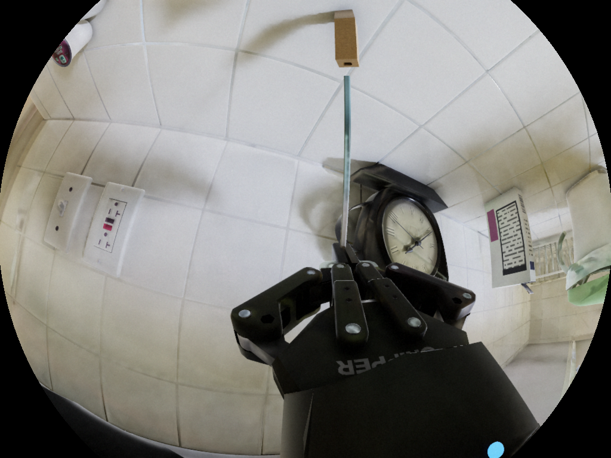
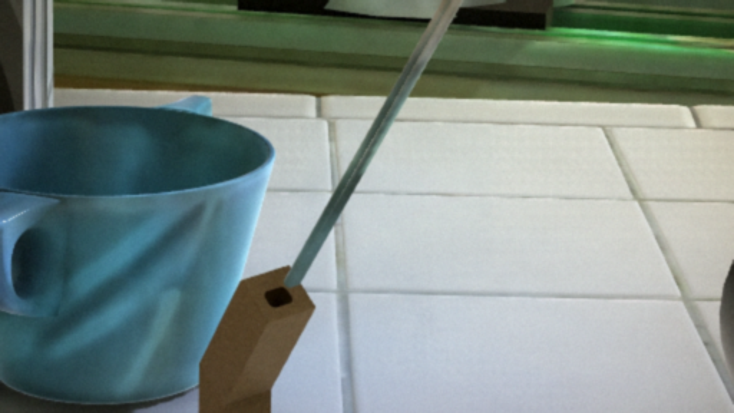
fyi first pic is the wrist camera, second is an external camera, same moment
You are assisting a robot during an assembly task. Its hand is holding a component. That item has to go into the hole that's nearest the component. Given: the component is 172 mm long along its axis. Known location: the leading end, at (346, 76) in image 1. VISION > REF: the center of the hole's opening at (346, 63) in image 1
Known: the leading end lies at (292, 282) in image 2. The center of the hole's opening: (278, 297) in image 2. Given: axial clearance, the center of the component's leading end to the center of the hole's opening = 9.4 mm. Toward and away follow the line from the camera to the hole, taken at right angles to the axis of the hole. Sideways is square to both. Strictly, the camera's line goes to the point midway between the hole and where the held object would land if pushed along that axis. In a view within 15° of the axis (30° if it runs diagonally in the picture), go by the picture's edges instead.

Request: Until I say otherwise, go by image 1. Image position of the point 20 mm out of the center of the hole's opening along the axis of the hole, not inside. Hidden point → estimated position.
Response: (347, 88)

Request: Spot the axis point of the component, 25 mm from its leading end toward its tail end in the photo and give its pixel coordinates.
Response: (347, 109)

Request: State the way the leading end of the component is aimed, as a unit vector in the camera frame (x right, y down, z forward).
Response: [0.00, -0.94, -0.33]

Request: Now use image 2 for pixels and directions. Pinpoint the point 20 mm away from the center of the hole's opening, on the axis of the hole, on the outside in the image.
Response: (303, 250)

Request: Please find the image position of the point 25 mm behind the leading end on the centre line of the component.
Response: (325, 223)

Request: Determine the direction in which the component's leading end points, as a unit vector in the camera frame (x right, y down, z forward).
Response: [-0.34, 0.58, 0.74]

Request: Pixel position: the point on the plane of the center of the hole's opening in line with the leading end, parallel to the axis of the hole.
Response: (280, 303)

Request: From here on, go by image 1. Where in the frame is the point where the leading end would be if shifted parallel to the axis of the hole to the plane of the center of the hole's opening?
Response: (346, 65)

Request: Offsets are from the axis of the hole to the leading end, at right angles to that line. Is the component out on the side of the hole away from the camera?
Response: Yes

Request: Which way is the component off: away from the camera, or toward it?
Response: away

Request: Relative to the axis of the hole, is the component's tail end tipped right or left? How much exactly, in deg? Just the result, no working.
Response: 0.7° right

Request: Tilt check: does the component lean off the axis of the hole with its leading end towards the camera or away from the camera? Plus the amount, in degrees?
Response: 1.0° towards

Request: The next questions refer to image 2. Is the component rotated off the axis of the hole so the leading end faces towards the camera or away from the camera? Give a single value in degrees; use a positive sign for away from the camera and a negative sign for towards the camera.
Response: +0.2
